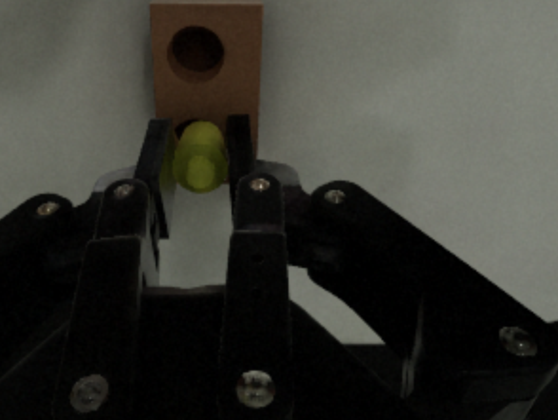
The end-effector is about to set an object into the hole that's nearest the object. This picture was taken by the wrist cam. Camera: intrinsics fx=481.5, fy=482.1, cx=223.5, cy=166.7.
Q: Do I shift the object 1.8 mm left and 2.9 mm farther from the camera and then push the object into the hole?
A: Yes. It's already straight, so go ahead.
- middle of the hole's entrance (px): [197, 144]
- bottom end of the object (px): [202, 140]
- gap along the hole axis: 2.5 mm
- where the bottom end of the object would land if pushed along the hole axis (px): [202, 137]
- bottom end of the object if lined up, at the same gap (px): [196, 146]
